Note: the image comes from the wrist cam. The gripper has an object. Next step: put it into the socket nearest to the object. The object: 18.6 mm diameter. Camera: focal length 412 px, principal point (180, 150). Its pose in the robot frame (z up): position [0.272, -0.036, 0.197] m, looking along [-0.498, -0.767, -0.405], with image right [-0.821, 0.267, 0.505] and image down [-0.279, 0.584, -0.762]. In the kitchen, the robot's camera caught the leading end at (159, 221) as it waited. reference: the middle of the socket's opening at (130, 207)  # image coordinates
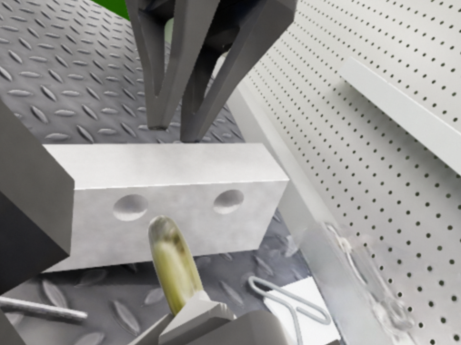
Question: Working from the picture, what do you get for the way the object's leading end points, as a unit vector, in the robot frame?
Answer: [0.14, -0.98, 0.11]

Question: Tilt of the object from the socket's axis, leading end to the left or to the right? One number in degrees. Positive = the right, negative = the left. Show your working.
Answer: Leading end at (159, 221)
30 mm back along its center line: (177, 272)
If it were straight, that would be at (175, 267)
The difference has a component of 0.8 px to the right
At about 2.16 px/mm, that's 0.8 / 2.16 = 0.4 mm
Its rear end leans asin(0.4 / 30) = 1° that way, so its leading end points to the left
Answer: -1

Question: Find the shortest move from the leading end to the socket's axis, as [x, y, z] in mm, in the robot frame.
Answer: [9.3, 0.2, -7.8]

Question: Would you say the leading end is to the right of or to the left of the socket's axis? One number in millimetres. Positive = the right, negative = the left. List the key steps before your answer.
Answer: Leading end at (159, 221), socket at (130, 207)
Gap along the axis ≈ 15.2 mm
Pushed straight in, it lands at (152, 201)
Its miss has a component of 22.6 px to the right
Scale that way ≈ 1.86 px/mm
Offset = 22.6 / 1.86 = 12.2 mm
Answer: 12.2

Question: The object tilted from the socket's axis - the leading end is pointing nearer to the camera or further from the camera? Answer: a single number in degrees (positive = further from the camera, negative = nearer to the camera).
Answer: -9

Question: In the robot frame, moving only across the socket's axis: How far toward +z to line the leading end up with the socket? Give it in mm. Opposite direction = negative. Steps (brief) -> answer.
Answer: Move to the right ≈ -12.2 mm, along [-0.76, -0.02, 0.65]
Move further from the camera ≈ -0.2 mm, along [-0.65, -0.02, -0.76]
z: -12.2 × 0.65 + -0.2 × -0.76 = -7.8 mm
Answer: -7.8

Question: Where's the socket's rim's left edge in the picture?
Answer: (113, 213)

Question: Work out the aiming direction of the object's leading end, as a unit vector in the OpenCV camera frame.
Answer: [-0.32, -0.70, 0.64]

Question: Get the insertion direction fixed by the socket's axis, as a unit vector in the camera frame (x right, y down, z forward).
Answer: [-0.29, -0.59, 0.75]

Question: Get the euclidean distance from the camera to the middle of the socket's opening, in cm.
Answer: 22.6 cm
